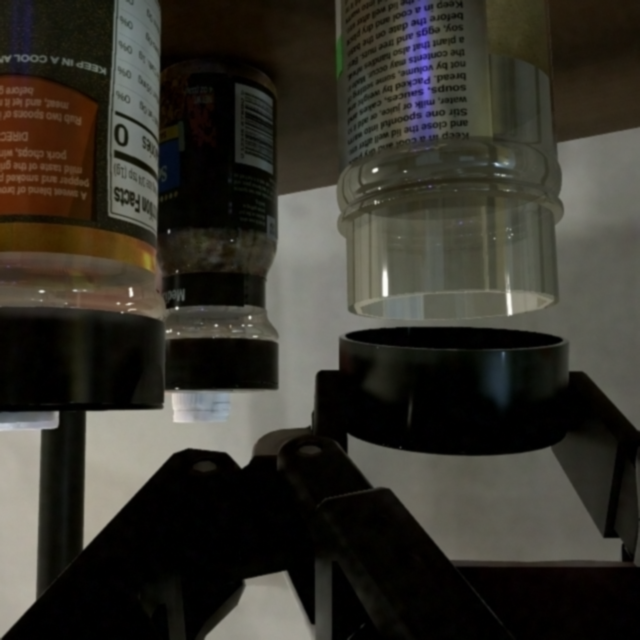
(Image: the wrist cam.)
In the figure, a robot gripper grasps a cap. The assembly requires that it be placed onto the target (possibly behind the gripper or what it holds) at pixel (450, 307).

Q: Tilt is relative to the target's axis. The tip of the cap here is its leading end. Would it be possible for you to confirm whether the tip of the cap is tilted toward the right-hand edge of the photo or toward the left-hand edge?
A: It is tilted toward the right-hand edge.
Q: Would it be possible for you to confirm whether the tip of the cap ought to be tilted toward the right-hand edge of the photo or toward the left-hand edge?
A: It ought to be tilted toward the left-hand edge.
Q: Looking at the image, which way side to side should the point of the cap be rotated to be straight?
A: Left
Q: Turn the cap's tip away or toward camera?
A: away
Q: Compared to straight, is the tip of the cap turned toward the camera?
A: Yes
